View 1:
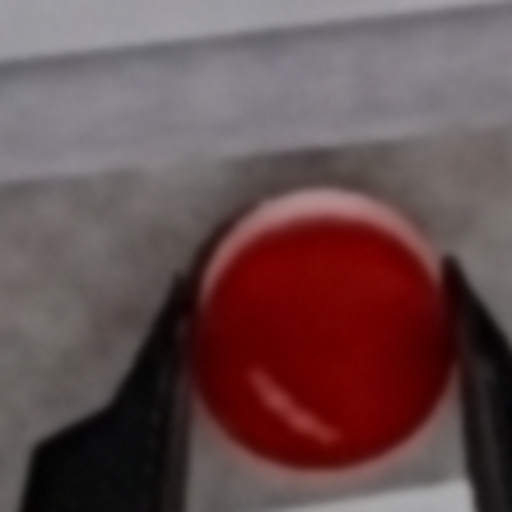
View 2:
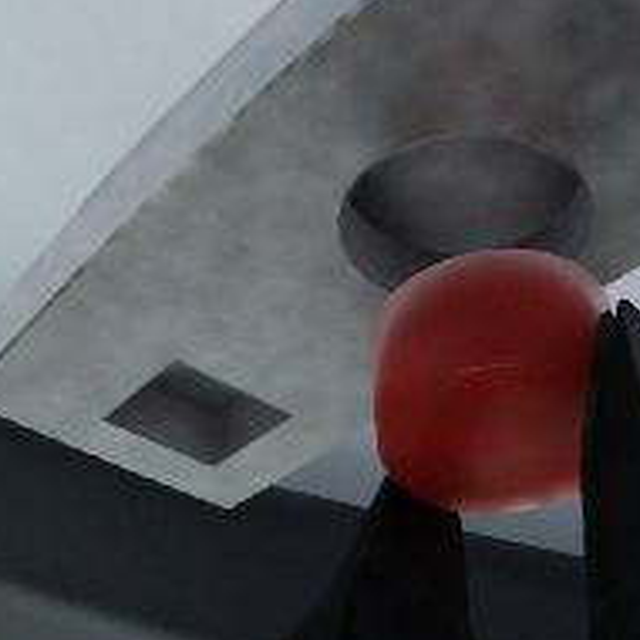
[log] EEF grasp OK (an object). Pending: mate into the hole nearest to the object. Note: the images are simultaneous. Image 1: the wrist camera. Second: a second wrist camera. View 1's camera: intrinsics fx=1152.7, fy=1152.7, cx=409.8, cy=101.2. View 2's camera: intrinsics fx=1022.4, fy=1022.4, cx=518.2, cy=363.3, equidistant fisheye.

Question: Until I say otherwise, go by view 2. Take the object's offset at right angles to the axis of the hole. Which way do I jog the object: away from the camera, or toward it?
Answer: toward
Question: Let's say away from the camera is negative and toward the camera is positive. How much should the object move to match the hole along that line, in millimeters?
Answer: +6 mm
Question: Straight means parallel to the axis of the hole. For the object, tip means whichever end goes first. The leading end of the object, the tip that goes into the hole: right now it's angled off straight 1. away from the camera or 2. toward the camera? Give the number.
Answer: 1
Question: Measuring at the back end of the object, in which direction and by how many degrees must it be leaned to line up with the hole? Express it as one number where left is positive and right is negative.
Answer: +4.7°
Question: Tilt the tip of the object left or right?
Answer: Right
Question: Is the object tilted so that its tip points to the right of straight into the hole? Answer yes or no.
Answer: no
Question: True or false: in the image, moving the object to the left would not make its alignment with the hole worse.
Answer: True
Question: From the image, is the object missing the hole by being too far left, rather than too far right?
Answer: No
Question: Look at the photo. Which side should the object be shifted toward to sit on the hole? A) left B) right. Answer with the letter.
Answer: A
